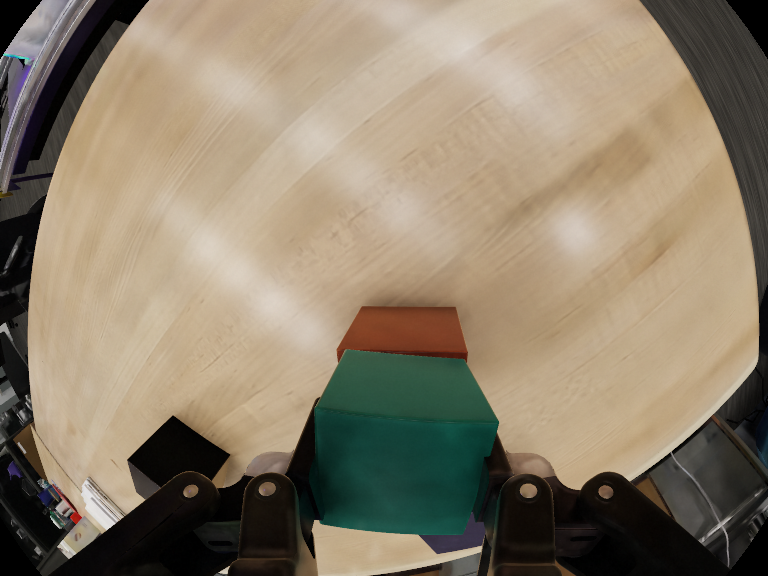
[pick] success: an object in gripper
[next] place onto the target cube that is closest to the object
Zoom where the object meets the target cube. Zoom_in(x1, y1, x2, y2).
zoom_in(210, 266, 520, 576)
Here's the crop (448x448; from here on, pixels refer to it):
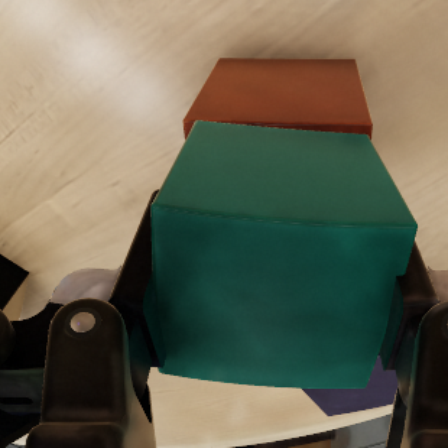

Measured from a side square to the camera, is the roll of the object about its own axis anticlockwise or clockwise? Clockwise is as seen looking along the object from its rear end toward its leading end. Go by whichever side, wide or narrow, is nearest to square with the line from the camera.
Clockwise

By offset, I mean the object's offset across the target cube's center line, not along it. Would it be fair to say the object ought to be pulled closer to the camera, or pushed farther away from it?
pushed

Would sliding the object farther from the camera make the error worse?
No

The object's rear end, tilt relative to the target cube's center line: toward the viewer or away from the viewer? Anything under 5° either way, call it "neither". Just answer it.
Toward

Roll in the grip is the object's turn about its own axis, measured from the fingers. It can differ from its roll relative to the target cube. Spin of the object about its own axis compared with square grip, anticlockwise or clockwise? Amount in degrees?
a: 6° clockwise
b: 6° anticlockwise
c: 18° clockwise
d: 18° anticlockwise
a

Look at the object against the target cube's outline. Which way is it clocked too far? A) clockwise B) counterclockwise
A

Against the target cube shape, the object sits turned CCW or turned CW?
CW

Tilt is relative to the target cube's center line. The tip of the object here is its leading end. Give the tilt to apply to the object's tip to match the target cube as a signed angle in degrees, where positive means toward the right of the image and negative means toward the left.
+3°

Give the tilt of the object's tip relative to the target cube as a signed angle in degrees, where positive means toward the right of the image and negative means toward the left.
-3°

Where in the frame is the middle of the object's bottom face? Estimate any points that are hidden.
[274, 204]

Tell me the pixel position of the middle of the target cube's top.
[277, 200]

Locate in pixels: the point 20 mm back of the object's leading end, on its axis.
[273, 245]

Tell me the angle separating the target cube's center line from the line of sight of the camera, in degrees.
38

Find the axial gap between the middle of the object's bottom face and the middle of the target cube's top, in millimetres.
5

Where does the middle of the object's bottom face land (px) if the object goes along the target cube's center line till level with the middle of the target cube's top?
[276, 192]
